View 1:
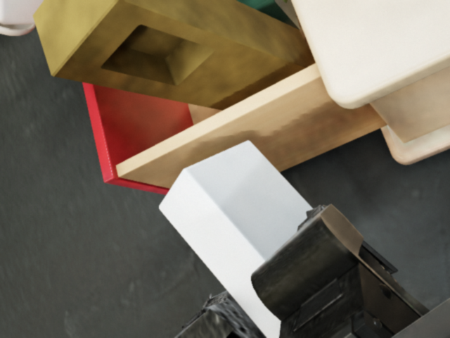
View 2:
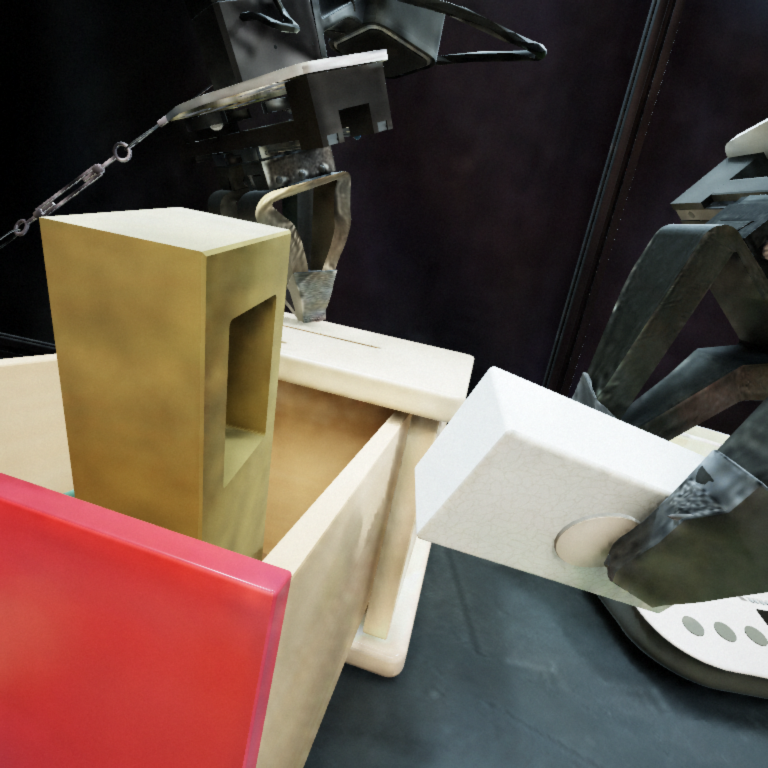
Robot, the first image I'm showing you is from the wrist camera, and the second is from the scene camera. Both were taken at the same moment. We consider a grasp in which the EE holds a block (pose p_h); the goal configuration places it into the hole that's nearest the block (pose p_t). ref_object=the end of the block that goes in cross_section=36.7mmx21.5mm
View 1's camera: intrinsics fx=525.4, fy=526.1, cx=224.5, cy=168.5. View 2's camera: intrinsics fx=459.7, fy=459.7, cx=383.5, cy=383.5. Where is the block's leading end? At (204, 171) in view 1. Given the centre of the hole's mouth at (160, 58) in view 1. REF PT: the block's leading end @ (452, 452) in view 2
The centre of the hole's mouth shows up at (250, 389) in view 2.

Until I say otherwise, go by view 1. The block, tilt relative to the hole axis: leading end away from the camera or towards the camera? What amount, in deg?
5° towards

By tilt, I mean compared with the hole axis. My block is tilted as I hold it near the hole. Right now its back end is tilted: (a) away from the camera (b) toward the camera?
a

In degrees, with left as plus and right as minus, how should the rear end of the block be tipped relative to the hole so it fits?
+19°

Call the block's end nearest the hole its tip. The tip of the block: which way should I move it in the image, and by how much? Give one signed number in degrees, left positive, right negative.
-19°

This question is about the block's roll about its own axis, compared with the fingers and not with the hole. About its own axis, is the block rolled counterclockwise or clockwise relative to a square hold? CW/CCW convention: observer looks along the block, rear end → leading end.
counterclockwise

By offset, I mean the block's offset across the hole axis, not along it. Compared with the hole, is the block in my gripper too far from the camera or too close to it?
It's too far from the camera.

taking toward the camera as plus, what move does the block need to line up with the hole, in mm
+4 mm

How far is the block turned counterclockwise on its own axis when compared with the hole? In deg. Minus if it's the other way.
11

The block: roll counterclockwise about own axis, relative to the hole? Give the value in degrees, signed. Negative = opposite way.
11
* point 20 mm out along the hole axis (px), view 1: (178, 102)
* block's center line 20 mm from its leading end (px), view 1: (242, 214)
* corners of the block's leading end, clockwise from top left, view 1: (182, 167), (249, 138), (222, 175), (156, 208)
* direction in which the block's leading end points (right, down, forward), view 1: [-0.65, -0.72, 0.24]
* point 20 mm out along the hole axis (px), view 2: (335, 408)
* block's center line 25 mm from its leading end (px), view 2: (546, 487)
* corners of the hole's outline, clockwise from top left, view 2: (229, 320), (276, 293), (265, 436), (223, 490)
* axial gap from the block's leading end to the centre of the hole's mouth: 47 mm
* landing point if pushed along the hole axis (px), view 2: (245, 403)
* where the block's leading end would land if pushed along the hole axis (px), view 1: (160, 64)
